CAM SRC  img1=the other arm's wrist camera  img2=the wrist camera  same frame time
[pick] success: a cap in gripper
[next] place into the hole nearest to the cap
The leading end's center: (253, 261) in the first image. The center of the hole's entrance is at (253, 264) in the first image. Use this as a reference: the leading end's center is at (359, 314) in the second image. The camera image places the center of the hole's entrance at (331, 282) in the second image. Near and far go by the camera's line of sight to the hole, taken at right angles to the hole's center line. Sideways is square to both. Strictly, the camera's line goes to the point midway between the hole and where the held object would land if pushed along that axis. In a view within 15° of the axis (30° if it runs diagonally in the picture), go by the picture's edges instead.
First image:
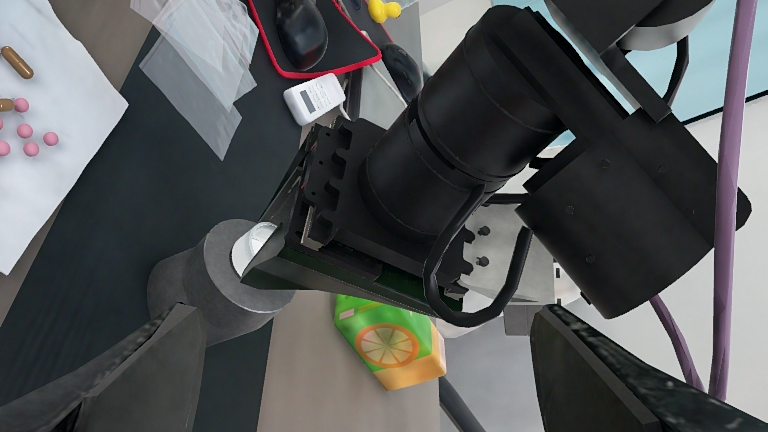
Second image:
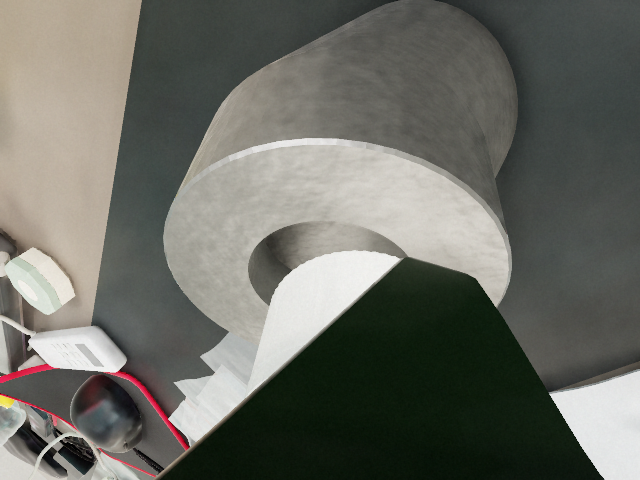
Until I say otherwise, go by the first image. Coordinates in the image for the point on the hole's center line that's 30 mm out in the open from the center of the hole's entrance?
(279, 239)
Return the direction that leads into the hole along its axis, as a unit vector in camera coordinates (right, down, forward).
[-0.62, 0.52, 0.59]
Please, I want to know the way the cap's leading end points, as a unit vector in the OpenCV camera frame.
[-0.64, 0.43, 0.64]
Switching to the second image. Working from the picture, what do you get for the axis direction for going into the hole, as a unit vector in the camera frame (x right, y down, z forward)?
[0.11, -0.73, 0.67]
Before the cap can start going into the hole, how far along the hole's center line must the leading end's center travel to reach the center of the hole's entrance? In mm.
8.8 mm
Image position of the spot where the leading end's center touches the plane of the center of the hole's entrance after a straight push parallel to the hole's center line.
(362, 274)
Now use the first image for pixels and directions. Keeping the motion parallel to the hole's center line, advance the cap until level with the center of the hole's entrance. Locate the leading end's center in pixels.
(246, 268)
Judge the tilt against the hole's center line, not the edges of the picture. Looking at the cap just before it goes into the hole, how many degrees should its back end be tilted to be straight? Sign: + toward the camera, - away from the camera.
-4°
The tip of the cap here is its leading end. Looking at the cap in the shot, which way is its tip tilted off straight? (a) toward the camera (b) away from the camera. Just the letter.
b
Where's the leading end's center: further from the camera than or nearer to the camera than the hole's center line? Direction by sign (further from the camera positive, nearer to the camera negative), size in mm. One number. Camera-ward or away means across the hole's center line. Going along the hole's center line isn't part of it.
-6.4
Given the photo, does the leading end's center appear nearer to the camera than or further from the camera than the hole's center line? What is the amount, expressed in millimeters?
Nearer, 6.4 mm
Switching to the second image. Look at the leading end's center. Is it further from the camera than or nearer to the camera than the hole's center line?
Nearer
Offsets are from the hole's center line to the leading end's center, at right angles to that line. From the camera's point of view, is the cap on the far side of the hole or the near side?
The near side
